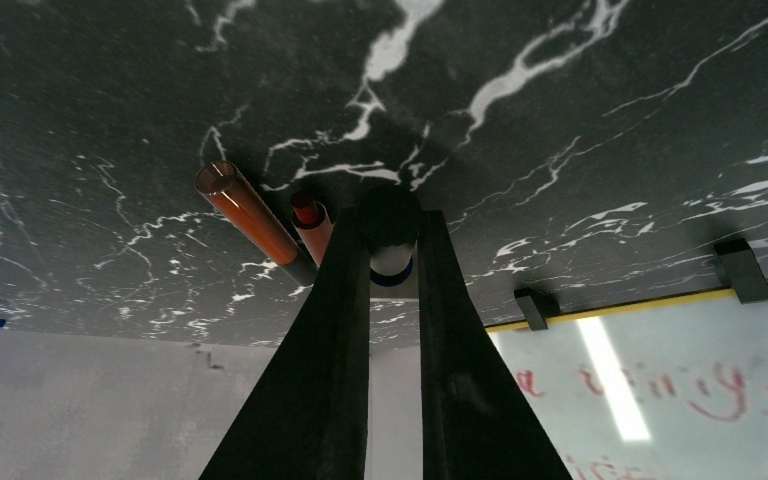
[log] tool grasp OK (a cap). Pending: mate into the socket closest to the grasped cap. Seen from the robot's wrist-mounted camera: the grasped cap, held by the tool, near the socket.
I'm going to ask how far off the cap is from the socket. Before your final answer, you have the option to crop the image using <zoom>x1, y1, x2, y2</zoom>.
<zoom>340, 200, 440, 300</zoom>
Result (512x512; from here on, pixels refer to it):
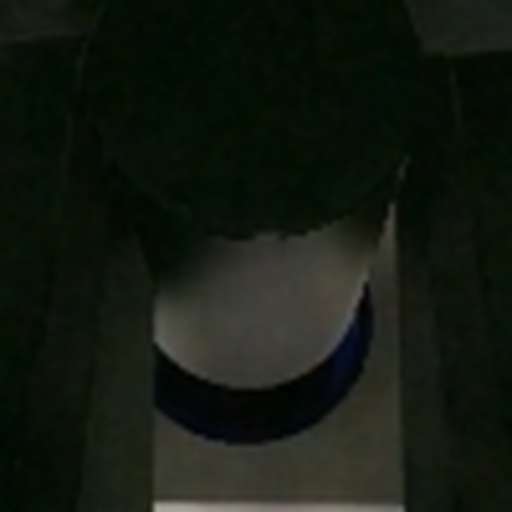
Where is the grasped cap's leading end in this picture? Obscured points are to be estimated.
(247, 280)
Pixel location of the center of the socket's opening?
(245, 316)
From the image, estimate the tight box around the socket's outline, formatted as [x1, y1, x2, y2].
[133, 207, 357, 428]
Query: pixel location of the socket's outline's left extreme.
(133, 316)
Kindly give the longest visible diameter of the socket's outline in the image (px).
224 px
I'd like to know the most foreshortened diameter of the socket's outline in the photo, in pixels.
220 px
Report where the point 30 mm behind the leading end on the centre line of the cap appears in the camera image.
(252, 139)
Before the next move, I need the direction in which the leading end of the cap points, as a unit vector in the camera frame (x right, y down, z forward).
[0.01, 0.29, 0.96]
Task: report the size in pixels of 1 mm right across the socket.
12.4
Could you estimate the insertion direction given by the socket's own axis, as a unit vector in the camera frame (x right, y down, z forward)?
[0.00, 0.24, 0.97]
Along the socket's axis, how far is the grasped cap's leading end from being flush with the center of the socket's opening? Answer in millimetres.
Hard to tell when looking along the axis: roughly 12 to 25 mm. A look from the side would help.
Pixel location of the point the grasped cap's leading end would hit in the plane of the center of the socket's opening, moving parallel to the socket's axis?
(244, 317)
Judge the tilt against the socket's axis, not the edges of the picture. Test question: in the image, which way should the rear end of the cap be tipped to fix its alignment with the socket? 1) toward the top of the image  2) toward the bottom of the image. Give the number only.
2
